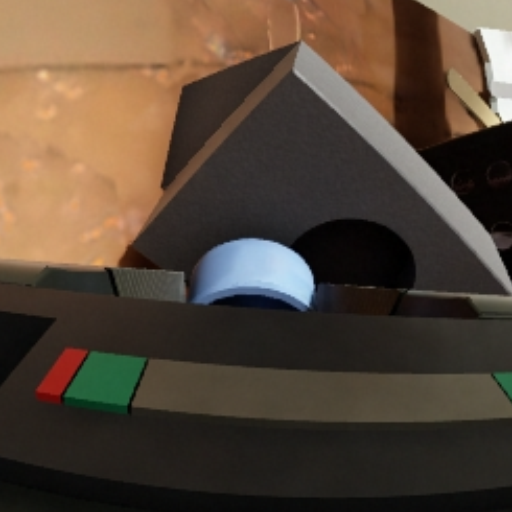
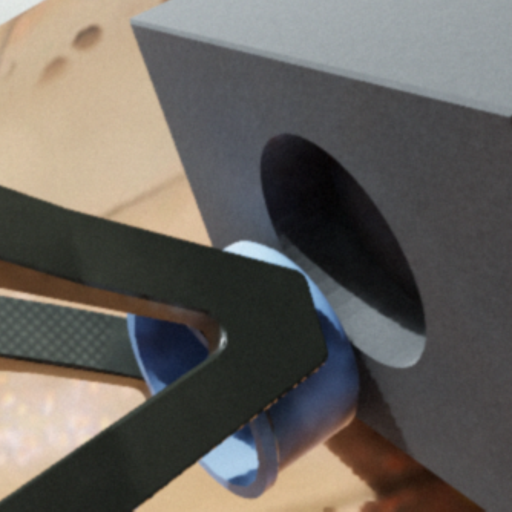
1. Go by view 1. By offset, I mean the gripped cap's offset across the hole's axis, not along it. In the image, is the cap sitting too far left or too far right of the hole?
Left
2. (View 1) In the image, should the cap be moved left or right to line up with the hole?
Right
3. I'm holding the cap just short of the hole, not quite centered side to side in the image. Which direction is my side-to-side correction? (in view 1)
Rightward.
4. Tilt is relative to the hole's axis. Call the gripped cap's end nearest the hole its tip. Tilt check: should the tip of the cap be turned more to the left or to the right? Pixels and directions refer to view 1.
right
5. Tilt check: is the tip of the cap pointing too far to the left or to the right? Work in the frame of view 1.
left
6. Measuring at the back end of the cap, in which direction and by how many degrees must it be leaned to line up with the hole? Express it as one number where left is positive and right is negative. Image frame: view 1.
+7°
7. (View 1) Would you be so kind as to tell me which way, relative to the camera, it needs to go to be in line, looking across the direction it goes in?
Toward the camera
